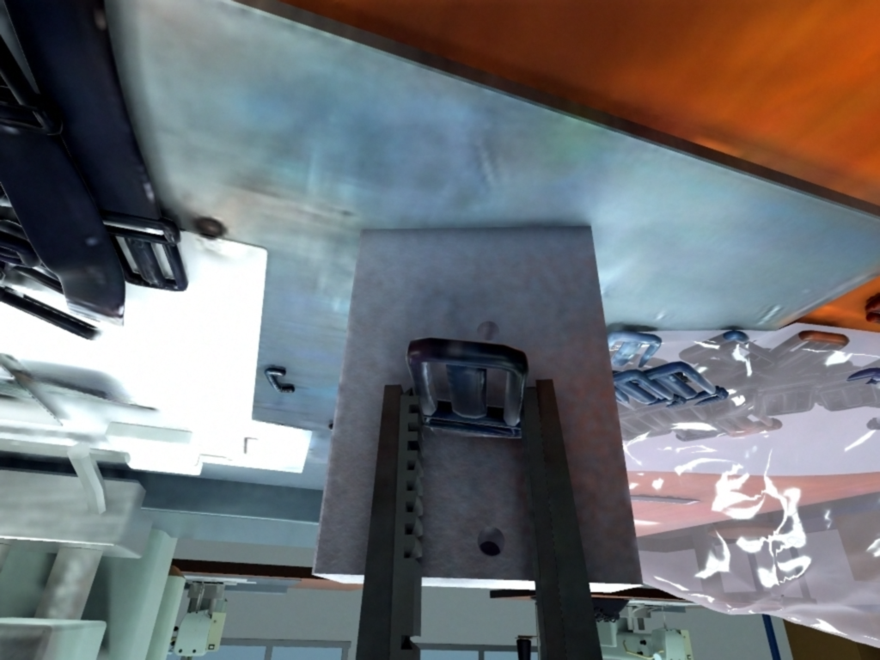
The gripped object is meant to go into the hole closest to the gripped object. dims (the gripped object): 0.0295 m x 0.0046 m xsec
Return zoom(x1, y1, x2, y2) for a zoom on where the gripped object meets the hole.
zoom(350, 250, 640, 540)
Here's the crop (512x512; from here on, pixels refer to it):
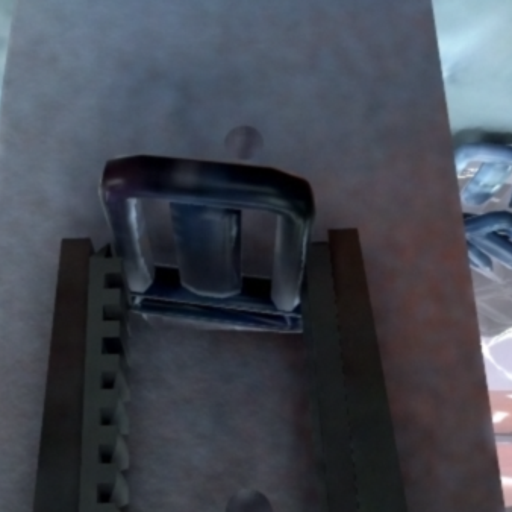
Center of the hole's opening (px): (246, 309)
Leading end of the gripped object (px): (214, 313)
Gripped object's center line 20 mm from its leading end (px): (210, 260)
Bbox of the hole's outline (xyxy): [142, 287, 351, 331]
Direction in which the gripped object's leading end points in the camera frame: [0.08, 0.50, 0.86]
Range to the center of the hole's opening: 13.8 cm
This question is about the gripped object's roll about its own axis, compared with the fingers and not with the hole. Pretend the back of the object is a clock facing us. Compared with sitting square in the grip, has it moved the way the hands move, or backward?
It has moved the way the hands move, 9°.
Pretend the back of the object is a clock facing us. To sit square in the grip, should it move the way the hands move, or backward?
It should move backward, 9°.
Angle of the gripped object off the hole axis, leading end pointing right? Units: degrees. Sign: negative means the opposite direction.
1
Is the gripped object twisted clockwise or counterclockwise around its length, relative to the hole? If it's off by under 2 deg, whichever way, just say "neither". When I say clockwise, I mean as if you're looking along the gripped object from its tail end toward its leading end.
Clockwise
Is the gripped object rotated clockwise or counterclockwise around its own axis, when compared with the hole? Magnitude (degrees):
7 deg clockwise
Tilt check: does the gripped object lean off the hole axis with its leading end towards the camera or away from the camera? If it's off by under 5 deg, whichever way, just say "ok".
ok
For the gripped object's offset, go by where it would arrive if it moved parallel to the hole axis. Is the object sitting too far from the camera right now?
No
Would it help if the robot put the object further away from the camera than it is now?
Yes
